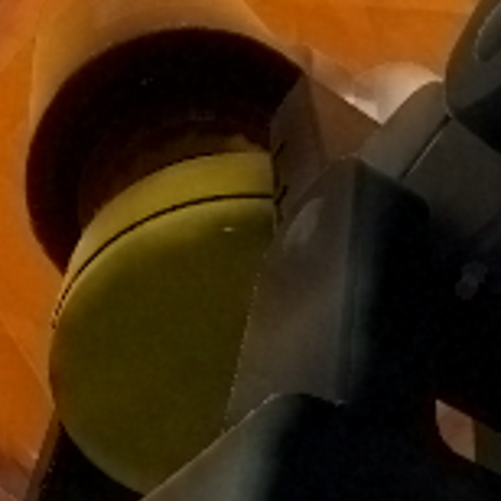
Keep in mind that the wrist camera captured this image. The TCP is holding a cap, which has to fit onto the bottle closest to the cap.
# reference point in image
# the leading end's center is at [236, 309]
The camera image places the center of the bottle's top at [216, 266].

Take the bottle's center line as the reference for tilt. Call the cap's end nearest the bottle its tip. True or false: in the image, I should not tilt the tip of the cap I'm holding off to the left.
False

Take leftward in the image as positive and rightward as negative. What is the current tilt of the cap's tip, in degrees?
-8°

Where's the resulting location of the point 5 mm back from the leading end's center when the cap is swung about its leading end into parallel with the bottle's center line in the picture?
[245, 333]

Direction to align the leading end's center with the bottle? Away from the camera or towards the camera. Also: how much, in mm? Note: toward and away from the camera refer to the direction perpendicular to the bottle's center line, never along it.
2.0 mm away

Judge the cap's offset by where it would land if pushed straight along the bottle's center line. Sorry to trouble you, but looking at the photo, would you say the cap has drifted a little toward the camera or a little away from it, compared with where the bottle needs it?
toward

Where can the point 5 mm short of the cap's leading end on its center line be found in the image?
[239, 334]

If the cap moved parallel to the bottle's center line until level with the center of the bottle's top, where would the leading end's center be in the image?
[216, 252]
